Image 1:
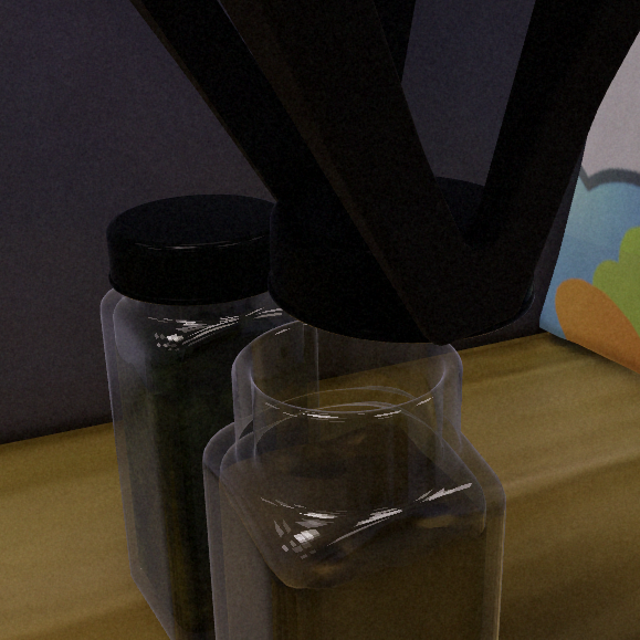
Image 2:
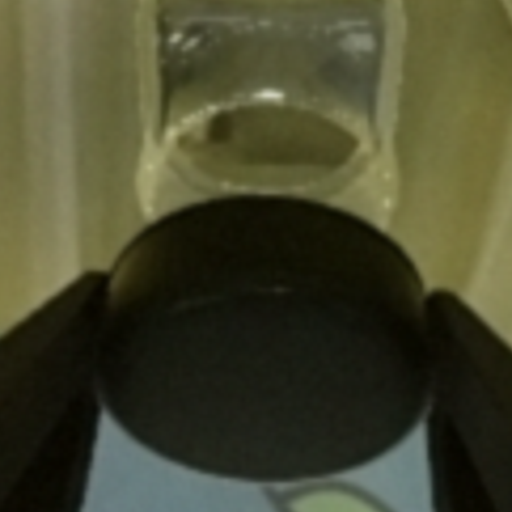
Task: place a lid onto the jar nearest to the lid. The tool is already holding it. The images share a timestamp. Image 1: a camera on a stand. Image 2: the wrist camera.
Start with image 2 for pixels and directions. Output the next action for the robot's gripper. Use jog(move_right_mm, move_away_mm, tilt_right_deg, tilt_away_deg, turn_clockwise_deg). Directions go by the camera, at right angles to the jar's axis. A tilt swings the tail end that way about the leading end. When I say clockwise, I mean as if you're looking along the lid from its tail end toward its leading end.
jog(0.1, -9.9, 1, -1, 0)

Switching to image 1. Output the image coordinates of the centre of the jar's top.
(348, 358)

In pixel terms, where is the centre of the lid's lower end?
(401, 284)

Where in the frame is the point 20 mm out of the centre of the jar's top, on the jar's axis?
(346, 243)

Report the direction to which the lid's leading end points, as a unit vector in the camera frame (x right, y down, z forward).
[-0.04, 0.94, 0.34]

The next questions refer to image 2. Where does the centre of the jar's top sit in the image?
(267, 195)

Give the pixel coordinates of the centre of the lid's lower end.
(265, 306)

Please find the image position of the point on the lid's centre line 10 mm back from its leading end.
(262, 373)

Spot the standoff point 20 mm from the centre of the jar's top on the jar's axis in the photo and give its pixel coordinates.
(266, 313)

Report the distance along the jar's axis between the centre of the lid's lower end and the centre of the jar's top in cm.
1.1 cm

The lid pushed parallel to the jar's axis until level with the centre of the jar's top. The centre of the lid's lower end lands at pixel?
(265, 244)

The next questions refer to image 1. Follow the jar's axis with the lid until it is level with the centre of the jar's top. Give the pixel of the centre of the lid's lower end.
(400, 346)
